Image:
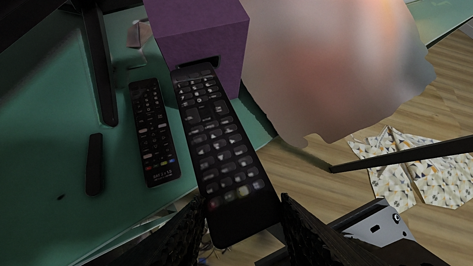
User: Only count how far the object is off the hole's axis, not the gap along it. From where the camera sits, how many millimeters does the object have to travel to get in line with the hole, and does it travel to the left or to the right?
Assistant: 10.7 mm, to the right

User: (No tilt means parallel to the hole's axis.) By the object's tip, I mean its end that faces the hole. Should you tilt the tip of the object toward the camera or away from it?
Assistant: toward

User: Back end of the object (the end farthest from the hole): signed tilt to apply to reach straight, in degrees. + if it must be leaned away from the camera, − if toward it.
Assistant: 12°
